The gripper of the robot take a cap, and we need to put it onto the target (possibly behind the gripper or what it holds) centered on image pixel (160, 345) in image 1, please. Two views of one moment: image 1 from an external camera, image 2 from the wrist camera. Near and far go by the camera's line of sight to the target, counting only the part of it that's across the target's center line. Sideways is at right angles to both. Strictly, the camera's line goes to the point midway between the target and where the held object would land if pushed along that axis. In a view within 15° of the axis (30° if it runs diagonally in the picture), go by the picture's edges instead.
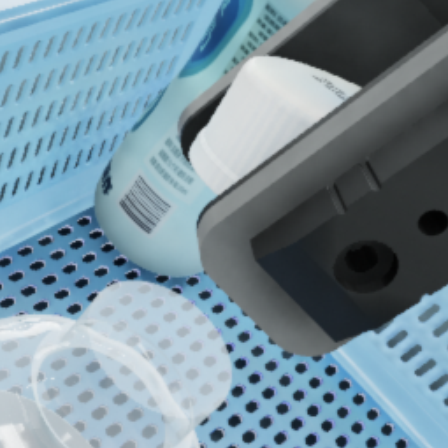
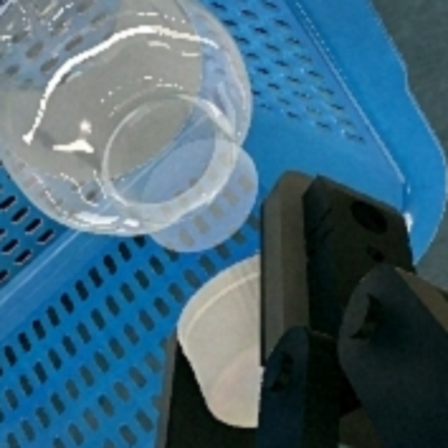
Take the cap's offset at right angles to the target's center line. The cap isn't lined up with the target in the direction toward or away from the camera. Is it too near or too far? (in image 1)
Too far
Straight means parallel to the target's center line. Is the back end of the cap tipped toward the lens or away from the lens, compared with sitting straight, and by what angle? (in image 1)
Away from the lens, 16°
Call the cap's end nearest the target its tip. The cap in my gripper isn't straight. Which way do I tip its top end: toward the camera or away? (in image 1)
Toward the camera.
